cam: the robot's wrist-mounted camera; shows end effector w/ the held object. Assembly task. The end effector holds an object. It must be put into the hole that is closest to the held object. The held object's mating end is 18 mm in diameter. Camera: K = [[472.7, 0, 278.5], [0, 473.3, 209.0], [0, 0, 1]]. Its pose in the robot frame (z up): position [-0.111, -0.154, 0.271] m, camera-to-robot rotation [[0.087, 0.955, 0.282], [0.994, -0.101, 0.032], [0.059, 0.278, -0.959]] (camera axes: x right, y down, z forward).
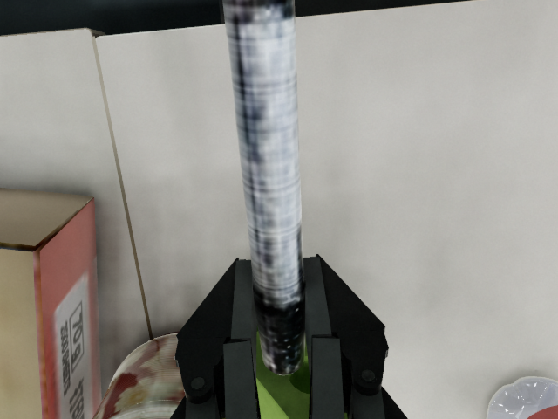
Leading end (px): (284, 361)
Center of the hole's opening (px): (310, 374)
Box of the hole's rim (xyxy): [287, 356, 332, 394]
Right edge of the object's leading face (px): (302, 363)
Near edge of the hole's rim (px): (307, 393)
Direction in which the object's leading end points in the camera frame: [0.05, 0.84, 0.55]
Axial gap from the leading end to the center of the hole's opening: 9 mm
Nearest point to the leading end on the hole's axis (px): (313, 359)
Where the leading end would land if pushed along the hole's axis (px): (281, 377)
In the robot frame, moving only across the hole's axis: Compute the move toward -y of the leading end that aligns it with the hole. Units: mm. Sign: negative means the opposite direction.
-12
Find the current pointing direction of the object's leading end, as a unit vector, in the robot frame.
[0.96, -0.01, -0.29]
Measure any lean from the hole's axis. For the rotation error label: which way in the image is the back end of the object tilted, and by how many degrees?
Left, 8°
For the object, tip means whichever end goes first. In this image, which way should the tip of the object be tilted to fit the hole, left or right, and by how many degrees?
Left, 8 degrees
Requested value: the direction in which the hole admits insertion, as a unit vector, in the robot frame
[0.94, -0.17, -0.28]
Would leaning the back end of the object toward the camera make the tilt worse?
Yes
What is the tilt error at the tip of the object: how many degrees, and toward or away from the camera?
2° away from the camera
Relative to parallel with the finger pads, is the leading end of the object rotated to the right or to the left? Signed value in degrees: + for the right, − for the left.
1
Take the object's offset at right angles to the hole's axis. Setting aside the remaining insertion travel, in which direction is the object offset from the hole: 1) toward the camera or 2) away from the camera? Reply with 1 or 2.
1
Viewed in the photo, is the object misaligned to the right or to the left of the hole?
Left
